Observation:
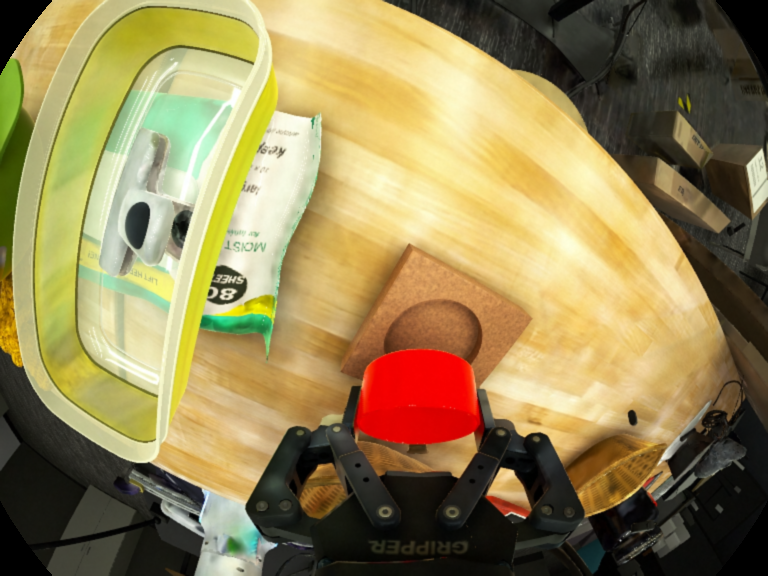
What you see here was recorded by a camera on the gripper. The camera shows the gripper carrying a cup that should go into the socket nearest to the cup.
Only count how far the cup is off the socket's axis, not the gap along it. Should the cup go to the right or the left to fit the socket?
It should go to the right.
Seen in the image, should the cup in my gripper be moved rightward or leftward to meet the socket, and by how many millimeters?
Rightward, 16.1 mm
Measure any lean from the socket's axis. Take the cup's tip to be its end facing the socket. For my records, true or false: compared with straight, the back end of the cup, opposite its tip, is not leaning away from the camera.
False
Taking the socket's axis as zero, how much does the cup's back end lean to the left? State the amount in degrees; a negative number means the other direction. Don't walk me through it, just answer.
13
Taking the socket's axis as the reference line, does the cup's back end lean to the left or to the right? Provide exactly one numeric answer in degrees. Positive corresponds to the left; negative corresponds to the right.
13
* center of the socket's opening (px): [434, 345]
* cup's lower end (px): [418, 377]
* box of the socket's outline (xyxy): [383, 299, 482, 384]
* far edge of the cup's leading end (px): [430, 398]
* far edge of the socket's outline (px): [443, 381]
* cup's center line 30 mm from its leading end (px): [418, 420]
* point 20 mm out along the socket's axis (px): [439, 361]
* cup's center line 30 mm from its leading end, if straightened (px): [426, 409]
